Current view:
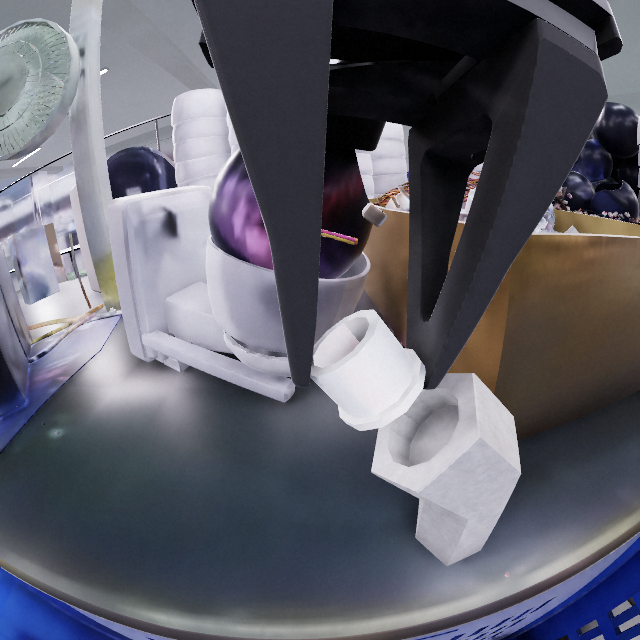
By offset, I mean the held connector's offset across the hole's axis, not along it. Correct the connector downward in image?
Yes
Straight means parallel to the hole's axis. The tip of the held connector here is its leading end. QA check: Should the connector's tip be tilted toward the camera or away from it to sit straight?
The tip should be tilted 4.0° toward the camera.
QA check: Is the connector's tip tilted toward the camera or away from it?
The tip is tilted 4.0° away from the camera.
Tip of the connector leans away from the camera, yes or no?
Yes
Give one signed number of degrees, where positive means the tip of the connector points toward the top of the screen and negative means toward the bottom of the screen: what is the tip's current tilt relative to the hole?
-8.7
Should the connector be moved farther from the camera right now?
Yes
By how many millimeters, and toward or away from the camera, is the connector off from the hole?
1.7 mm toward the camera.
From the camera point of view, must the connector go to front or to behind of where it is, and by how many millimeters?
To behind, 1.7 mm
